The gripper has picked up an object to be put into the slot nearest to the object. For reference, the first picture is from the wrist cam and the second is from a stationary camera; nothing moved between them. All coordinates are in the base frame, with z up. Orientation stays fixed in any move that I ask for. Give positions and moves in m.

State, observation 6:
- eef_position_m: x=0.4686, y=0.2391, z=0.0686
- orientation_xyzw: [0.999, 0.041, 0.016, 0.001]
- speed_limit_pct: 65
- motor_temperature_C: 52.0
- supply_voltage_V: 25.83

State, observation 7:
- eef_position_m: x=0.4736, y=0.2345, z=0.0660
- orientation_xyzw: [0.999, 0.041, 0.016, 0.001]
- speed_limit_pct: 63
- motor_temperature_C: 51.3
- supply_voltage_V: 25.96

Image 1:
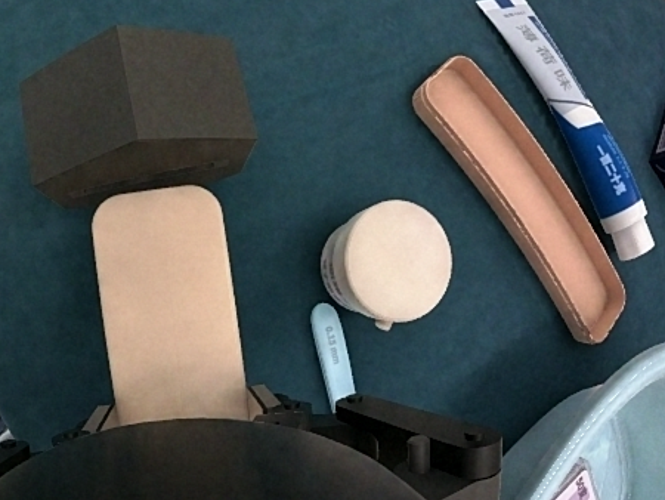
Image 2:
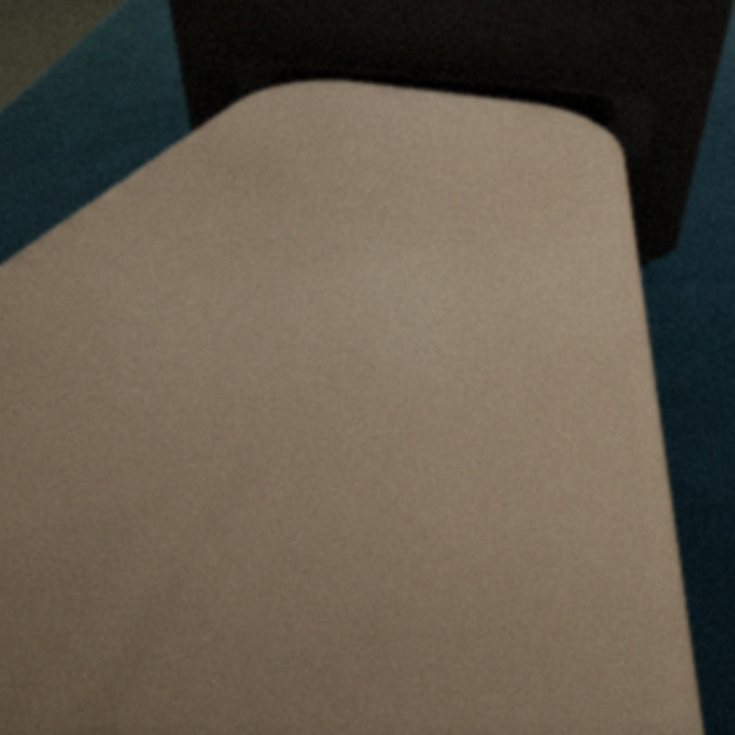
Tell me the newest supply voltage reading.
25.96 V

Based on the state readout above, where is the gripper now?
x=0.4736, y=0.2345, z=0.0660

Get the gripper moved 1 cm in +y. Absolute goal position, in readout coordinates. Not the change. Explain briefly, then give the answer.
Now at x=0.4736, y=0.2345, z=0.0660
Move by x=0.0000, y=0.0100, z=0.0000
x: 0.4736 + 0.0000 = 0.4736
y: 0.2345 + 0.0100 = 0.2445
z: 0.0660 + 0.0000 = 0.0660
Final answer: x=0.4736, y=0.2445, z=0.0660
